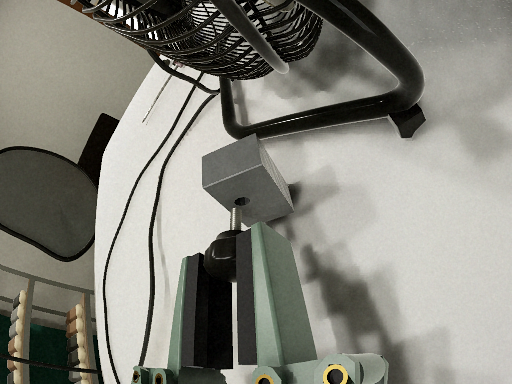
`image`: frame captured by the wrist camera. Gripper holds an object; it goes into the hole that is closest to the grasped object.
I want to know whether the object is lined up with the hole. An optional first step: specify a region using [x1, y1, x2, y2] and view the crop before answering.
[190, 150, 300, 260]
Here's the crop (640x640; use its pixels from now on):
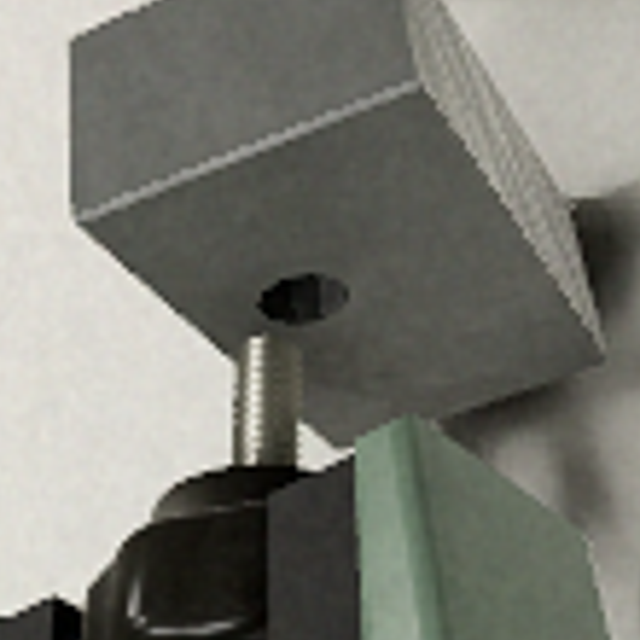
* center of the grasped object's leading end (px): [268, 356]
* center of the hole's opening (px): [303, 299]
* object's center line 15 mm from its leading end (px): [264, 503]
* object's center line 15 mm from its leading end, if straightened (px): [287, 514]
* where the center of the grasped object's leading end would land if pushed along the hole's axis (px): [266, 340]
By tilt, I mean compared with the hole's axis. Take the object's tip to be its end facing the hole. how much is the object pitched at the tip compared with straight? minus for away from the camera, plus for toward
-8.4°
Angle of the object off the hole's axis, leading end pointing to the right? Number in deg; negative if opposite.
6.4
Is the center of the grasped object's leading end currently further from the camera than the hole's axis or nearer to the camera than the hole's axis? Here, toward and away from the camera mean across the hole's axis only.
further
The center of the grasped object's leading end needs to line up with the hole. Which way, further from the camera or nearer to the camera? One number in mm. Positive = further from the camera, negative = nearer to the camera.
-6
